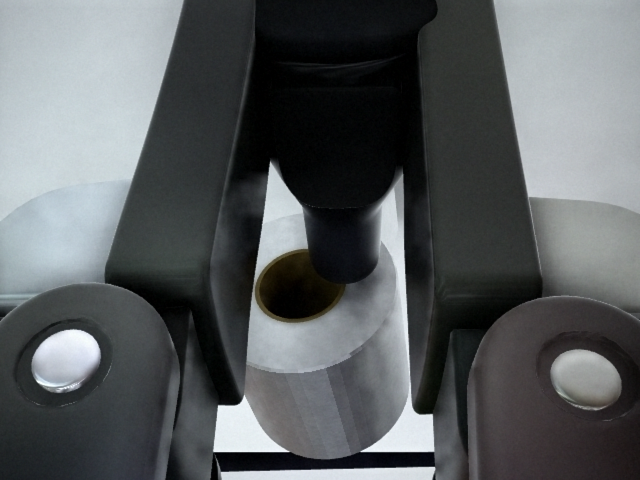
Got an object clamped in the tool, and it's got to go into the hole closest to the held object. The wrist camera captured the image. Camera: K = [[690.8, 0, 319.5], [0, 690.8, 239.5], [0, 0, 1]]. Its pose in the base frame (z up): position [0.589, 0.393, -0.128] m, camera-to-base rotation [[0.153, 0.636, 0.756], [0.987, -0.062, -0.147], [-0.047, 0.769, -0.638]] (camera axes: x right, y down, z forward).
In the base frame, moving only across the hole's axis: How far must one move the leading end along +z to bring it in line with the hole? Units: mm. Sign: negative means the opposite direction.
3
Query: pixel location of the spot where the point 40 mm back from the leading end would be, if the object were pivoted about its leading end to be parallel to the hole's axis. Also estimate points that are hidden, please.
(297, 25)
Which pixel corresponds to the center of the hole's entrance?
(300, 284)
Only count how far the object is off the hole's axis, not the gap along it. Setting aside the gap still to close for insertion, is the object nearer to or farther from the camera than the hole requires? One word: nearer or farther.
farther
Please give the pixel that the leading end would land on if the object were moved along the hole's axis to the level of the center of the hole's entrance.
(346, 266)
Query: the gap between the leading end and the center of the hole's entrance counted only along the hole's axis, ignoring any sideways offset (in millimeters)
3 mm
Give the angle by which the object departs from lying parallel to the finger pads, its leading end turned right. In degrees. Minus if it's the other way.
1
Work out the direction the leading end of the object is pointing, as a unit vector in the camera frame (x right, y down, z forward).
[0.04, 0.50, 0.86]
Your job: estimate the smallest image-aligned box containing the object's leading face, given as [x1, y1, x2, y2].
[309, 224, 379, 285]
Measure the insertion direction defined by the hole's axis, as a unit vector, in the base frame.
[1.00, 0.00, 0.00]
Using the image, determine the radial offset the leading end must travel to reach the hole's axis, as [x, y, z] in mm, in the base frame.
[0.0, -7.2, 2.9]
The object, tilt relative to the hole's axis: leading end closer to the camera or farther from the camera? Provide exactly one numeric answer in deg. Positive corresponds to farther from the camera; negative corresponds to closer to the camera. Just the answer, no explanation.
11
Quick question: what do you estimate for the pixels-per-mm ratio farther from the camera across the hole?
5.1
